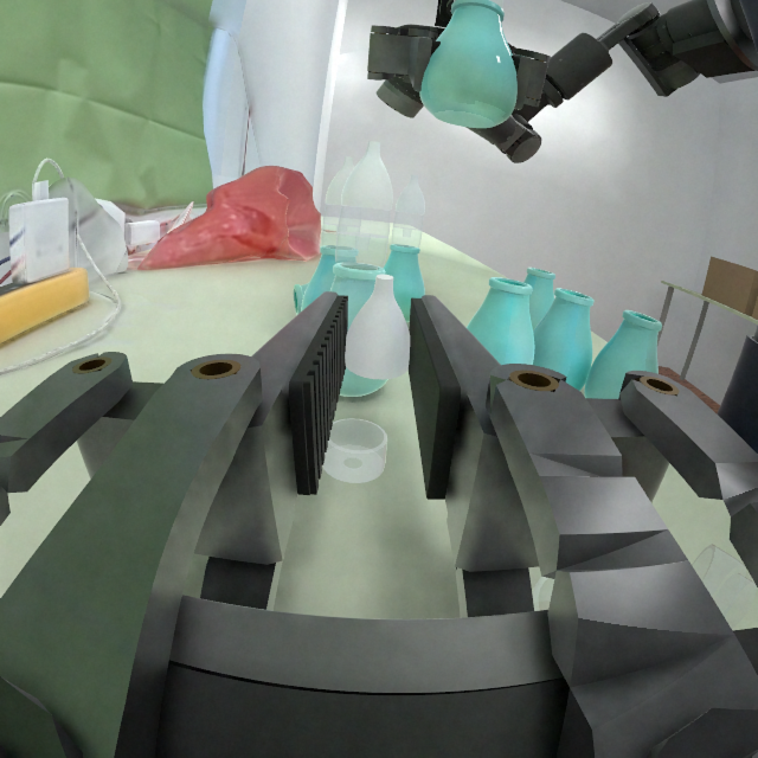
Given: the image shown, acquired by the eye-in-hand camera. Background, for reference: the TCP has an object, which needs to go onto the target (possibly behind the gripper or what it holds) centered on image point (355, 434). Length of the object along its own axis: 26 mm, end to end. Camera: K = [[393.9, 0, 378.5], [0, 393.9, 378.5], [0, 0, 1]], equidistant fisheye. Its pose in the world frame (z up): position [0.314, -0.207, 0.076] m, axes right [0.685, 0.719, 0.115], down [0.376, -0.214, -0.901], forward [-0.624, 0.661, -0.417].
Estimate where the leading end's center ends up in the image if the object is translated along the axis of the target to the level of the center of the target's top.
(369, 422)
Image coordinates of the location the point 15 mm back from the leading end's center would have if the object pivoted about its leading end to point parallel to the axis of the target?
(382, 312)
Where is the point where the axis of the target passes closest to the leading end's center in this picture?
(362, 370)
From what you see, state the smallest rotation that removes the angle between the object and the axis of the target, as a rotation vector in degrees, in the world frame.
[-6, -4, 0]
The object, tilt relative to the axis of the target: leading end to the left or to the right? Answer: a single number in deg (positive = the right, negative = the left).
1
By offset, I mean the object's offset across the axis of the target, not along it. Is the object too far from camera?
Yes
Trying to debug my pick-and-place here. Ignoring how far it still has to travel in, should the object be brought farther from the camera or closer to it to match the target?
Closer
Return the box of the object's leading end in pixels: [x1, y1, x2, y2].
[343, 346, 409, 380]
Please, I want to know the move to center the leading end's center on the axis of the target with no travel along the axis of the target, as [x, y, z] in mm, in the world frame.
[2.7, -7.9, 0.0]
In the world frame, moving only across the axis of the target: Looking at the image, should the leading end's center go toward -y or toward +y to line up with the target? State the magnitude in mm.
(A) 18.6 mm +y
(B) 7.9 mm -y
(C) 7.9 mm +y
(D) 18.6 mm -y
B
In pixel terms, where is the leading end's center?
(376, 361)
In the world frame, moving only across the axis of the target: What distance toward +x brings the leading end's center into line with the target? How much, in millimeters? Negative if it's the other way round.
2.7
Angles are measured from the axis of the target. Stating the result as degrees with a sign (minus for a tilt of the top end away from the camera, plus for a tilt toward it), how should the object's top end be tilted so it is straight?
-7°
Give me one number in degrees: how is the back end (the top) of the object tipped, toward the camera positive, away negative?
+7°
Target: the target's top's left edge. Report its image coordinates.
(324, 430)
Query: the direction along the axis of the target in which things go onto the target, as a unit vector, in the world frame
[0.00, 0.00, -1.00]
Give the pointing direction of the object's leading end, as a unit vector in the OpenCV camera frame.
[-0.09, 0.84, 0.53]
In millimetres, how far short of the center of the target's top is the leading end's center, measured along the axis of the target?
20.8 mm
